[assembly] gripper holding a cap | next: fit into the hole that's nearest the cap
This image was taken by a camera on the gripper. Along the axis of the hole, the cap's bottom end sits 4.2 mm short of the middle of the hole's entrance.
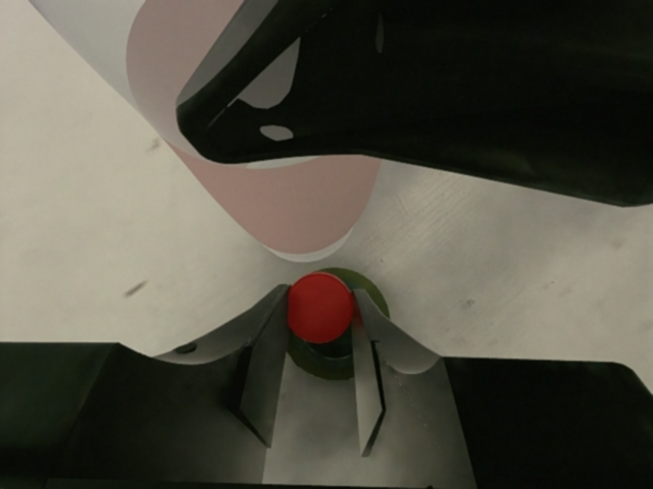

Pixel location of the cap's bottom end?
(319, 304)
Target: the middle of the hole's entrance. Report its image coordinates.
(334, 321)
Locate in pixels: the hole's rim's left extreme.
(299, 321)
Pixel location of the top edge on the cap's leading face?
(319, 271)
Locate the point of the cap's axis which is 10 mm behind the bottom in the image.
(318, 307)
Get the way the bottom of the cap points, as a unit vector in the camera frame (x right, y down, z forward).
[0.03, 0.05, 1.00]
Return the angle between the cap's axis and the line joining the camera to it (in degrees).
8 degrees
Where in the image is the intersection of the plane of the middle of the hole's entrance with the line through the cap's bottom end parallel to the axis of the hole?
(320, 305)
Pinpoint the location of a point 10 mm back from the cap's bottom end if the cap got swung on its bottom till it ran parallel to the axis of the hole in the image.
(318, 303)
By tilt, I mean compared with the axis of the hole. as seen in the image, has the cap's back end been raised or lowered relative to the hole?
it's been lowered.
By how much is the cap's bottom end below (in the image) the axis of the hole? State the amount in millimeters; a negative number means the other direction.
-8
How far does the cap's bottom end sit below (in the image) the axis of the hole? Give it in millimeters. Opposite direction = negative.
-8
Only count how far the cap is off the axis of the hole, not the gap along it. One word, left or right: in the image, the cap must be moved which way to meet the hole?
right
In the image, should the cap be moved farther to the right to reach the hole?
Yes
